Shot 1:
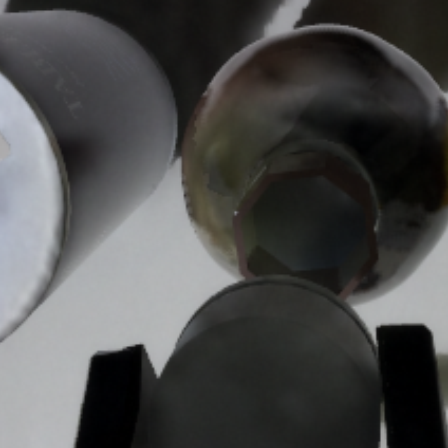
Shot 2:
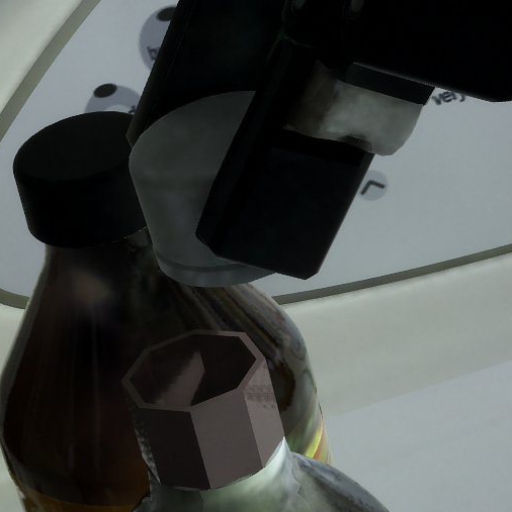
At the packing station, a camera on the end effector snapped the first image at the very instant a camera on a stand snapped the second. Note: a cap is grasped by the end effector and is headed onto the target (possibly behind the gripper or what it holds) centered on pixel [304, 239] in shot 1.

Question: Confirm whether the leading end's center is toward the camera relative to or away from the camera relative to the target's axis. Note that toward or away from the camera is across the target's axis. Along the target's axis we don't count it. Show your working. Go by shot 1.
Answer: Shot 1: leading end at (276, 378), target at (304, 239)
Shot 2: leading end at (244, 235), target at (192, 369)
Let g be the gap along the axis, d the offset away from shot 1's camera, and s the offset to the right in shot 1
s ≈ 0.2 mm
In shot 1 it looks 20.6 mm out along the axis: 0.27 g + 0.96 d = 20.6
In shot 2 it looks 19.7 mm out along the axis: 0.84 g - 0.06 d + 0.55 s = 19.7
Solving: g = 24.4 mm, d = 14.6 mm
So: away
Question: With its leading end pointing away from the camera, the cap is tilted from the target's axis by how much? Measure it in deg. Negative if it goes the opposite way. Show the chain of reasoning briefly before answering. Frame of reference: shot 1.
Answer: Leading end at (276, 378)
20 mm back along its center line: (264, 435)
If it were straight, that would be at (262, 444)
The difference has a component of 9.4 px toward the camera
At about 7.45 px/mm, that's 9.4 / 7.45 = 1.3 mm
Its back end leans asin(1.3 / 20) = 4° that way, so its leading end points away from the camera
So: 4
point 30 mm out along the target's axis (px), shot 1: (292, 296)
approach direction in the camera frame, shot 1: [0.09, -0.16, 0.98]
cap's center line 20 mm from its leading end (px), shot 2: (212, 136)
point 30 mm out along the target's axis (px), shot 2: (154, 226)
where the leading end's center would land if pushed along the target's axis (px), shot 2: (274, 352)
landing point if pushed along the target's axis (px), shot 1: (288, 319)
